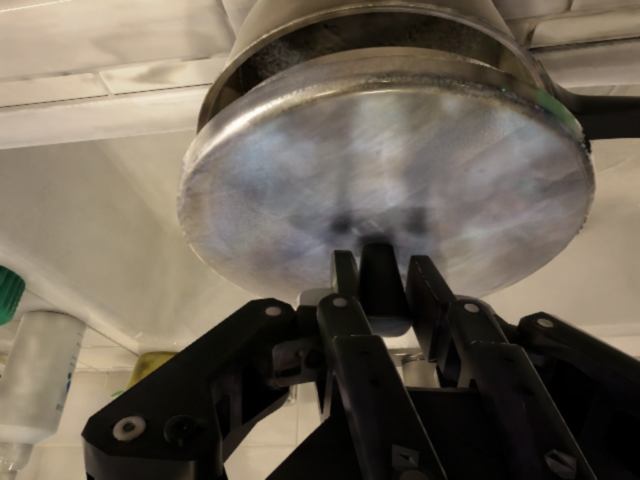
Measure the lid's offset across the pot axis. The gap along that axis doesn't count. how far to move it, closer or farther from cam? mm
farther, 11 mm

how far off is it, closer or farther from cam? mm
closer, 11 mm

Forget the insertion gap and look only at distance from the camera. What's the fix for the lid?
Move it away from the camera.

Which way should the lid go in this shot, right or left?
It should go left.

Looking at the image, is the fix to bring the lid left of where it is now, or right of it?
The fix is to bring it left.

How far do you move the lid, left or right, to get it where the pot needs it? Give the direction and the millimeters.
1 mm left
